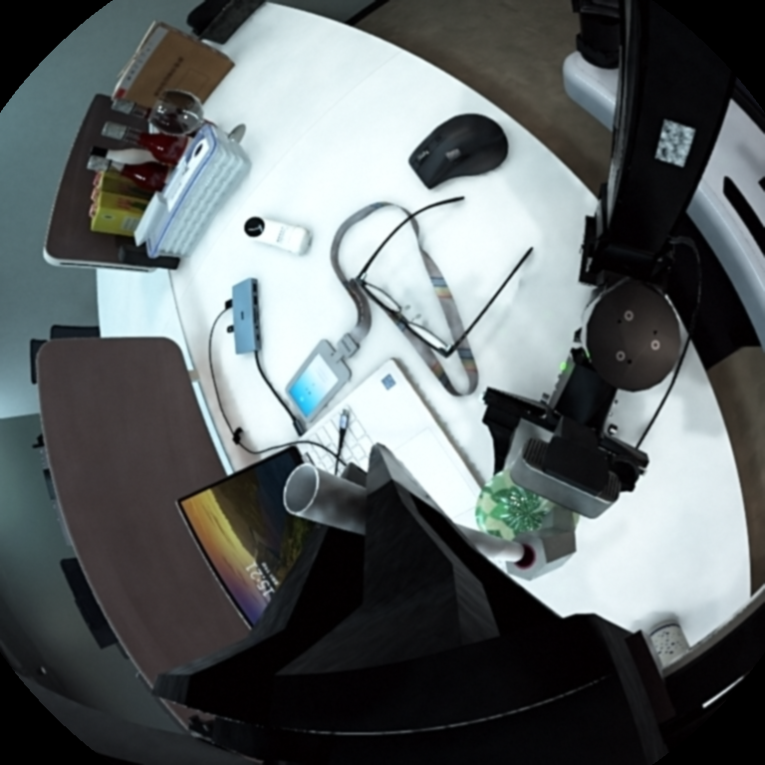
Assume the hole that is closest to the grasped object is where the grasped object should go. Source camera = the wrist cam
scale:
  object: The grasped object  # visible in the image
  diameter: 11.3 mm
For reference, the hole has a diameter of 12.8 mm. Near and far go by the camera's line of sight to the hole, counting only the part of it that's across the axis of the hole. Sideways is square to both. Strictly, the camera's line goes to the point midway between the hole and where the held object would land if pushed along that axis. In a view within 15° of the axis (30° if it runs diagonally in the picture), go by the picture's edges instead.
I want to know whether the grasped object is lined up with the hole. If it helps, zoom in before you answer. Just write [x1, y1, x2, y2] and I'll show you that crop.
[450, 500, 550, 600]
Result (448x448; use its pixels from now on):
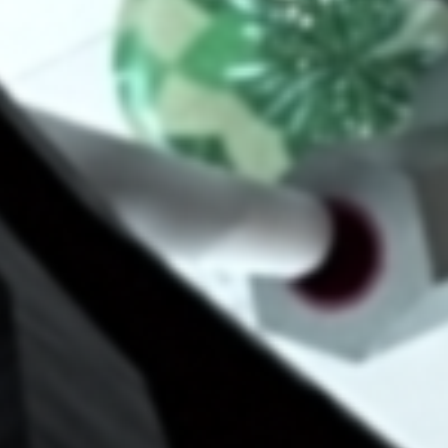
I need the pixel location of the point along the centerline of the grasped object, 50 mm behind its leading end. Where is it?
(157, 206)
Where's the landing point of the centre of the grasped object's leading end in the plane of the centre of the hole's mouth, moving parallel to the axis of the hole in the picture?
(304, 231)
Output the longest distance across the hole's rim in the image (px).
95 px
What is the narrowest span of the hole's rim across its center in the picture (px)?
86 px
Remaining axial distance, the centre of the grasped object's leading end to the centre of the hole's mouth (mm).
3.9 mm
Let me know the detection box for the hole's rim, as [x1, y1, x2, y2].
[289, 207, 376, 302]
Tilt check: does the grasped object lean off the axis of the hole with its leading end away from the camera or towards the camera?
Away
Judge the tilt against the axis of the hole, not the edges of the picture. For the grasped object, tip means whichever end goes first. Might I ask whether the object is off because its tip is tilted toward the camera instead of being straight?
No
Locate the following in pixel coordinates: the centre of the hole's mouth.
(332, 254)
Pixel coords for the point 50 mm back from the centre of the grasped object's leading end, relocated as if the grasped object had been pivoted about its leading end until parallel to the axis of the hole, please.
(65, 278)
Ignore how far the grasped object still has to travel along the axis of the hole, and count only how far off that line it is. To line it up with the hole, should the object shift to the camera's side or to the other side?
the camera's side
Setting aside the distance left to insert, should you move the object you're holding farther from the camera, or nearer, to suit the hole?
Nearer
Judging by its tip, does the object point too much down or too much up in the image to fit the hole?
down
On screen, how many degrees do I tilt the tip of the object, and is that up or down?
6°, up
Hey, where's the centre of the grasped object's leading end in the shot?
(291, 234)
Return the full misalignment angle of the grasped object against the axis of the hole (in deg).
15°
